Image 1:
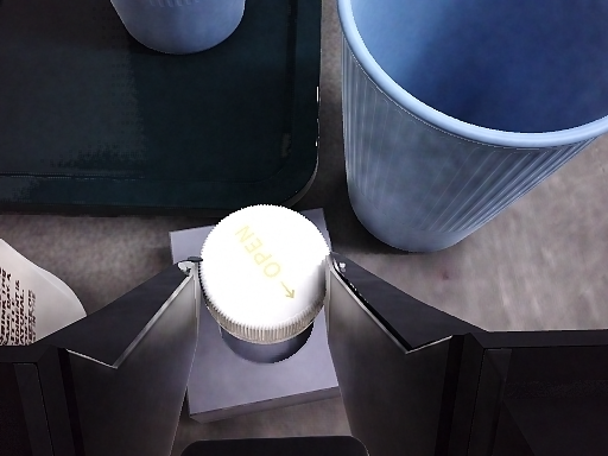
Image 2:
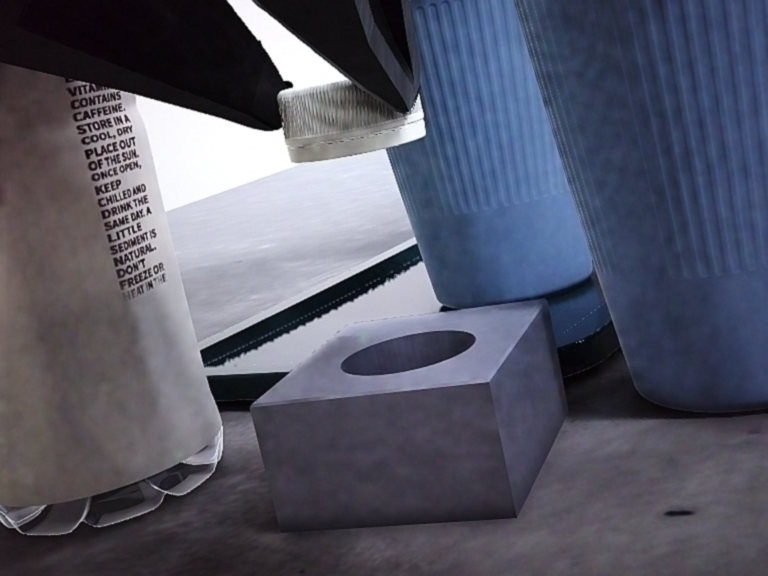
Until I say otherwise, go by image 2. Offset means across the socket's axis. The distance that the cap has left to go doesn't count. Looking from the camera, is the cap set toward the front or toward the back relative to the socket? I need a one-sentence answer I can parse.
It is set toward the front.
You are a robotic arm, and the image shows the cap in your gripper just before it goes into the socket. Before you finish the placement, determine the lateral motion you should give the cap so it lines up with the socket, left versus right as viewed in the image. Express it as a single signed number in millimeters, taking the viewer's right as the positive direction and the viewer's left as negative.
+1.0 mm
